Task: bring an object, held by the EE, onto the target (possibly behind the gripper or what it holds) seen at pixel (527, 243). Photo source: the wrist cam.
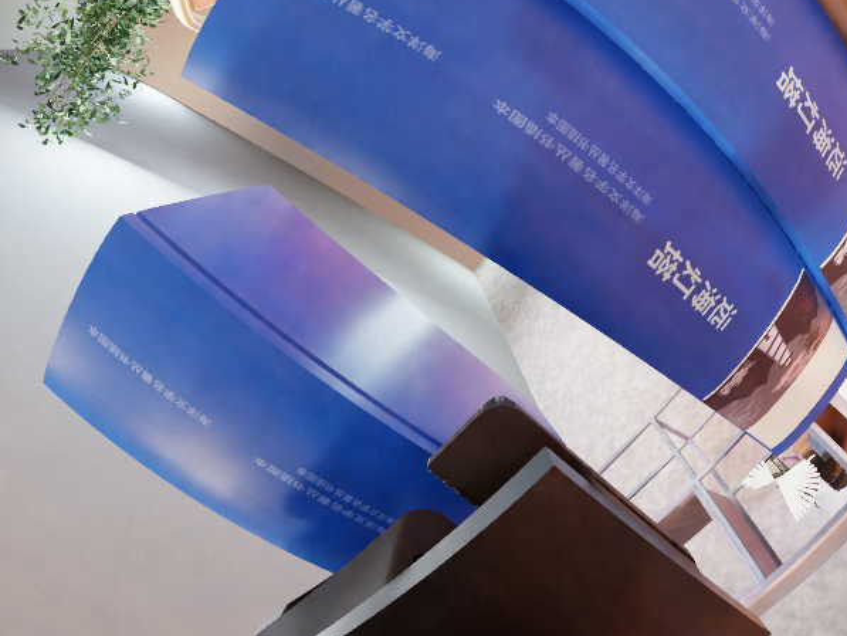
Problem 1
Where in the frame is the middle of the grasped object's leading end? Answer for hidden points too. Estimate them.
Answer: [441, 366]
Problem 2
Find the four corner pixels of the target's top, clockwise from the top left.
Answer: [176, 76], [320, 96], [620, 296], [777, 457]
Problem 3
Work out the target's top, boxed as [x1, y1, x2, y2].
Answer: [176, 76, 777, 457]
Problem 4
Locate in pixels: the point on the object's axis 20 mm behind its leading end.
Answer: [408, 401]
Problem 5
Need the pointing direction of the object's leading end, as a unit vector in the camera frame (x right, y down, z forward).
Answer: [0.67, -0.74, -0.08]
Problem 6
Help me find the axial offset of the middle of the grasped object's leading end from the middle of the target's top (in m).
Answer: 0.059
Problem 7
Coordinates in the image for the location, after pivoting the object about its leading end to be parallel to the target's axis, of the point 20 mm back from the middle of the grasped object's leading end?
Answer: [414, 401]
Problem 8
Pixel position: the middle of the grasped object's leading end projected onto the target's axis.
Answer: [441, 358]
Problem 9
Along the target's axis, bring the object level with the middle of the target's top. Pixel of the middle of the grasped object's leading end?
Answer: [530, 247]
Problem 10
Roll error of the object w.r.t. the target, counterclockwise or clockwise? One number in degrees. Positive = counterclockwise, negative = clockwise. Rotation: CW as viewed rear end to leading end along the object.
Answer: 0
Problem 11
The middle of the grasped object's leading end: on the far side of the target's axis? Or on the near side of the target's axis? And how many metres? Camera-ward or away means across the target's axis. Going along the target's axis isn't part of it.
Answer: Hard to tell from this view: probably between 0.014 m to the near side and 0.013 m to the far side. A closer look or another angle would help.
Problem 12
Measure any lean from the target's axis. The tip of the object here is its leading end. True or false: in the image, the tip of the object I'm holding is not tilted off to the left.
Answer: True
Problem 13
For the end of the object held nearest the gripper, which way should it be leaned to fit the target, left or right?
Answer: right
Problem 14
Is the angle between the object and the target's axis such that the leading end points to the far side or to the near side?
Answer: far side
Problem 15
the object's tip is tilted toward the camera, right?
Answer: no
